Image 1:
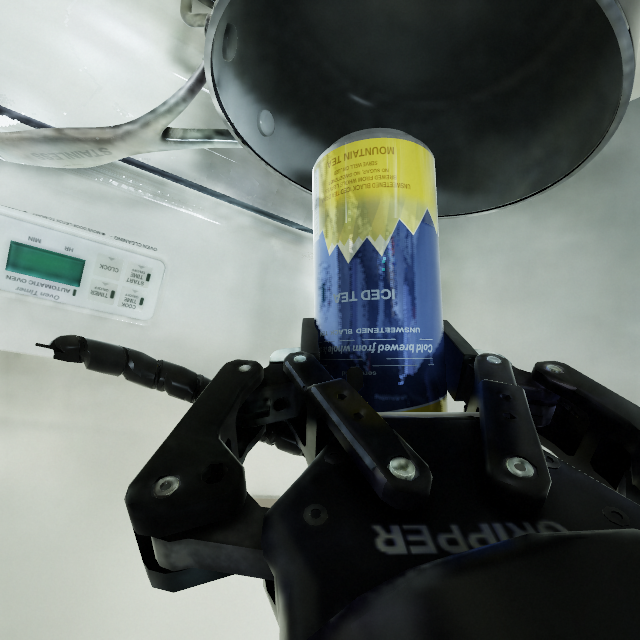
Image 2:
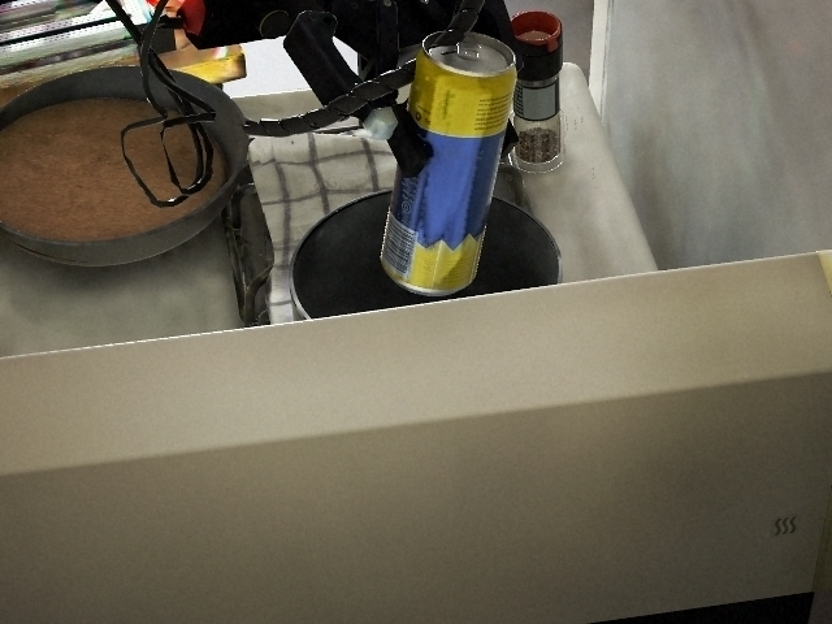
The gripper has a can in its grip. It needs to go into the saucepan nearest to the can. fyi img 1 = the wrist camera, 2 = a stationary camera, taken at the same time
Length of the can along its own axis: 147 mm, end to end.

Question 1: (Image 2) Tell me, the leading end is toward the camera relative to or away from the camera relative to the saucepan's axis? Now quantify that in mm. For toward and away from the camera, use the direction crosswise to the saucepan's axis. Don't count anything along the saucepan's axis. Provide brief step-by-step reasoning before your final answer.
Image 2: leading end at (426, 275), saucepan at (425, 268)
Image 1: leading end at (371, 159), saucepan at (391, 138)
Let g be the gap along the axis, d the offset away from image 2's camera, and s the offset to the right in image 2
s ≈ 0.5 mm
In image 2 it looks -4.0 mm out along the axis: 0.75 g + 0.66 d = -4.0
In image 1 it looks 10.0 mm out along the axis: 0.82 g - 0.44 d + 0.36 s = 10.0
Solving: g = 5.4 mm, d = -12.2 mm
So: Toward, 12.2 mm

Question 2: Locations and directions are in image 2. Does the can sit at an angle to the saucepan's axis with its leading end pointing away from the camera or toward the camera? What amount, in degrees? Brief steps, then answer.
If it were straight, the can would be seen about 49° from end-on
It's seen about 58° from end-on
Its tail end leans 58 - 49 = 9° away from the camera, so its leading end points toward the camera
So: Toward, 9 degrees

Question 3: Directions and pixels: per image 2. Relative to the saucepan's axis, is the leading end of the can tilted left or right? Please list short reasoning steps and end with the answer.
Leading end at (426, 275)
50 mm back along its center line: (440, 202)
If it were straight, that would be at (425, 209)
The difference has a component of 15.3 px right
At about 1.73 px/mm, that's 15.3 / 1.73 = 8.8 mm
Its tail end leans asin(8.8 / 50) = 10° that way, so its leading end points left
So: Left
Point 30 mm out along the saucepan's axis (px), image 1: (378, 200)
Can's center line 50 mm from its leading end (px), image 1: (374, 260)
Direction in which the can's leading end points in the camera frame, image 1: [-0.01, -0.99, 0.11]
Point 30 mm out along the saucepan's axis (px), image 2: (424, 229)
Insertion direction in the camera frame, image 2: [0.02, 0.74, 0.67]
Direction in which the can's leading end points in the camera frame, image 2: [-0.16, 0.82, 0.55]
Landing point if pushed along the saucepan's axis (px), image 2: (426, 281)
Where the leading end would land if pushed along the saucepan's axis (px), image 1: (373, 148)
